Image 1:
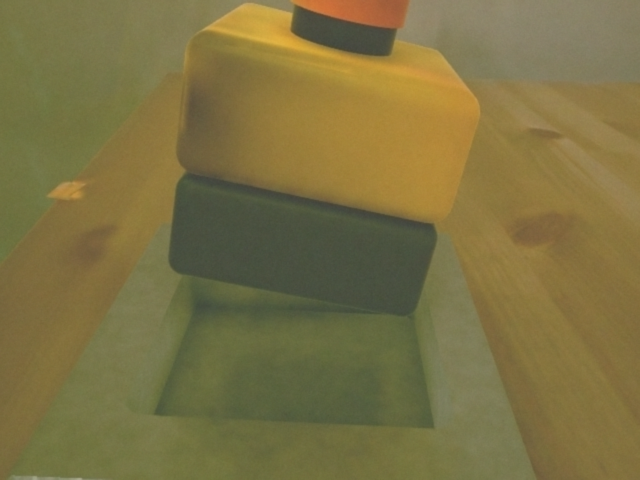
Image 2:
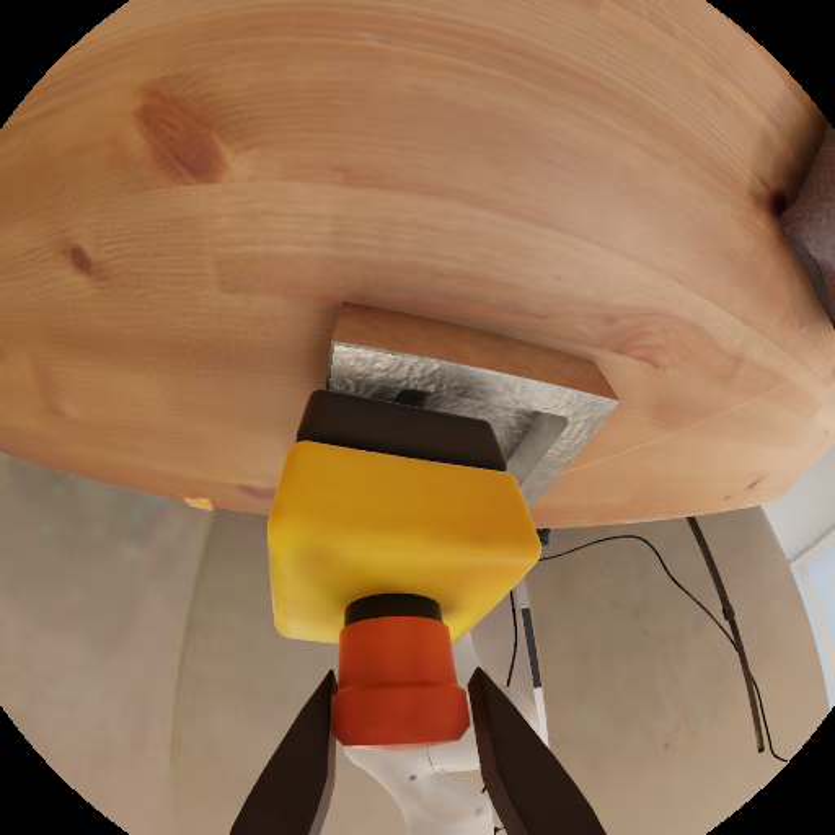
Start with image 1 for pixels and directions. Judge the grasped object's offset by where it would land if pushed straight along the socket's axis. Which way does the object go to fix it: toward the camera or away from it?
Toward the camera, 35.4 mm.
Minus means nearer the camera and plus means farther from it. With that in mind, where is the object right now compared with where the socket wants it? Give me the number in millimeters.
+35.4 mm
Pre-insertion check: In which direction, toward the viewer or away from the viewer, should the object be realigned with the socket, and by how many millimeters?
Toward the viewer, 35.4 mm
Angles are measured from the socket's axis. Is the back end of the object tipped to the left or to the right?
right
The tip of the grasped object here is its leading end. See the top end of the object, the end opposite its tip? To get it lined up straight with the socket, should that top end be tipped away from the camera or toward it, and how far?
Toward the camera, 1.5 degrees.
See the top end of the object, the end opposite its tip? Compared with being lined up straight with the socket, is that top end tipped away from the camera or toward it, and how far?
Away from the camera, 1.5 degrees.
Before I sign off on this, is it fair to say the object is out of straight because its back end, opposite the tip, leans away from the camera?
Yes
